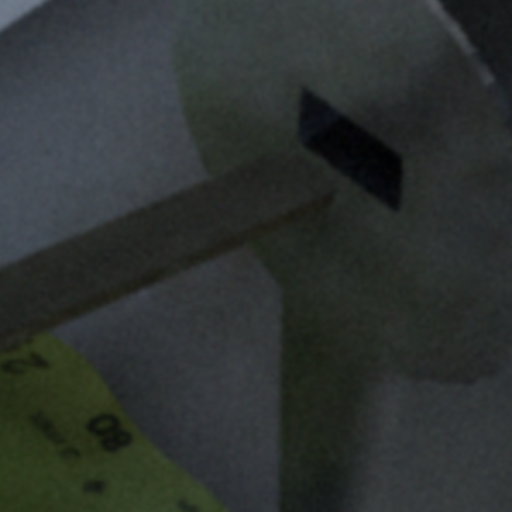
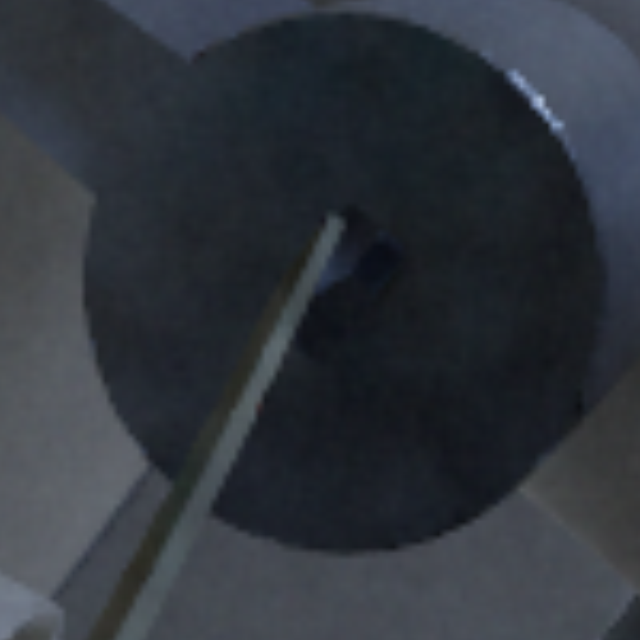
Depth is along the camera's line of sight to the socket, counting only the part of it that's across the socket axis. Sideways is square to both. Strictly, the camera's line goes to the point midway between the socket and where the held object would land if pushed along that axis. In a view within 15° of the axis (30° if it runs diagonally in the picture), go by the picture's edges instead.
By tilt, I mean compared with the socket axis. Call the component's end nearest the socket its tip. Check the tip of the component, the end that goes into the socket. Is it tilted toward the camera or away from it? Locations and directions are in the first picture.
Away from it
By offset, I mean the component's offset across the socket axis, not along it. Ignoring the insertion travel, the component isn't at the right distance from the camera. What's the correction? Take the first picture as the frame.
Bring it closer to the camera.
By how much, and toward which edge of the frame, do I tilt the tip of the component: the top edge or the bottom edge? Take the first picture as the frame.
6° toward the top edge
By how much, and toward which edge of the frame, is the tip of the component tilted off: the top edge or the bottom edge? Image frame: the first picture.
6° toward the bottom edge
